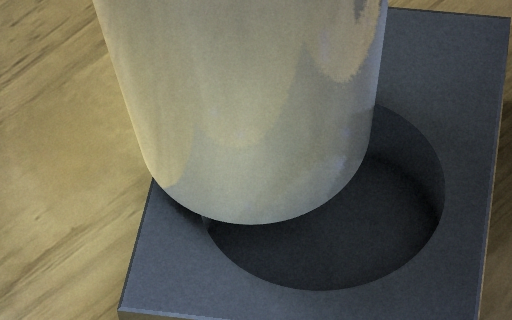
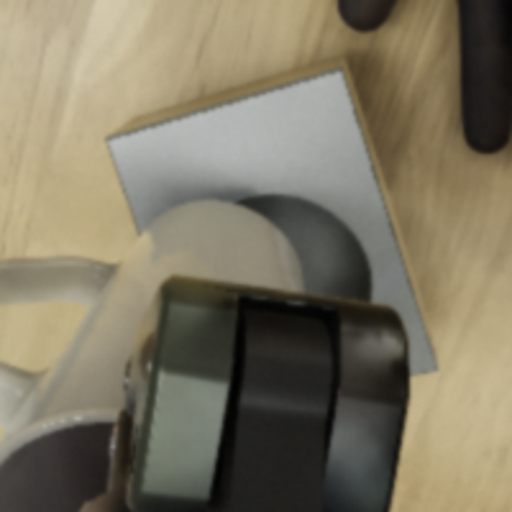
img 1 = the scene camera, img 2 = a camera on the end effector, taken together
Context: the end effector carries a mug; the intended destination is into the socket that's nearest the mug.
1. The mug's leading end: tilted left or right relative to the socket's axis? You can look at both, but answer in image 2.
Left
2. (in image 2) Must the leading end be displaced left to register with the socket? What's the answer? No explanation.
No
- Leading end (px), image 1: x=254, y=128
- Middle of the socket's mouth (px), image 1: x=321, y=188
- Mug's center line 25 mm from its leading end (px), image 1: x=250, y=79
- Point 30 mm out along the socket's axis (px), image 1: x=318, y=122
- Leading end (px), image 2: x=215, y=279
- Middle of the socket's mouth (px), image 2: x=279, y=281
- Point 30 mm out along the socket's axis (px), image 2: x=270, y=317
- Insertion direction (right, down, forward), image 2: [0.20, -0.15, 0.97]
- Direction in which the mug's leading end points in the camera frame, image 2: [0.15, -0.24, 0.96]
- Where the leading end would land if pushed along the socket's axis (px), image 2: x=220, y=267
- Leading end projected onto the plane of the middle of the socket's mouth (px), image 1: x=256, y=151
